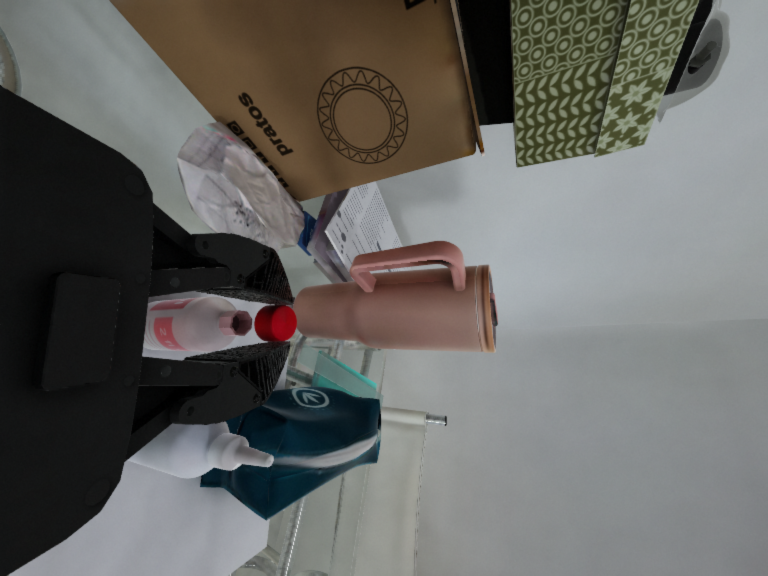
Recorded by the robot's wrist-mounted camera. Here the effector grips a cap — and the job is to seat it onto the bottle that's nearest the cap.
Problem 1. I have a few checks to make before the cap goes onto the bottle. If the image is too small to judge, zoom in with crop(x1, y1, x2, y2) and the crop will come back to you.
crop(200, 280, 310, 390)
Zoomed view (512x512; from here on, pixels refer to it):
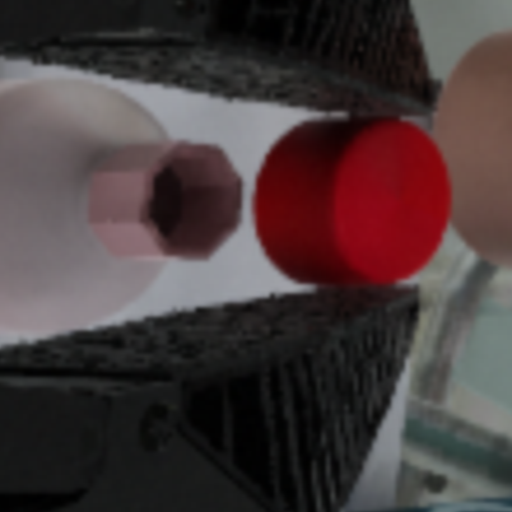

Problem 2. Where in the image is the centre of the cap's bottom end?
(316, 201)

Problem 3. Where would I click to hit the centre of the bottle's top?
(194, 200)

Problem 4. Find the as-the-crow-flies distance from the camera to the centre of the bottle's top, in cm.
22.8 cm

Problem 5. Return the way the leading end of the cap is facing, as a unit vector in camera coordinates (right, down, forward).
[-0.91, 0.06, 0.41]

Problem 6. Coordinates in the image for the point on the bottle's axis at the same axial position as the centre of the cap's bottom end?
(327, 196)

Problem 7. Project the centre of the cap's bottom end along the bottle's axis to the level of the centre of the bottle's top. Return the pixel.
(182, 205)

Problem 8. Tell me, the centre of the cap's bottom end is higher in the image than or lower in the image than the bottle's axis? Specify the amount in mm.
lower, 1 mm

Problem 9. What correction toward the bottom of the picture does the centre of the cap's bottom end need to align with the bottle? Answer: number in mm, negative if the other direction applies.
-1

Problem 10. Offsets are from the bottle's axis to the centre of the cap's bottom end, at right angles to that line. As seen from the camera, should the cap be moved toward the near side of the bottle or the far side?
far

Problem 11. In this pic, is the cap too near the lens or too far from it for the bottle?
Too near

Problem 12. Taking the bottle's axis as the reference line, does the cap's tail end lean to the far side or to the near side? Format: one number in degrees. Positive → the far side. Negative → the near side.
0

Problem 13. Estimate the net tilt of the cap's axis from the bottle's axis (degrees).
0°
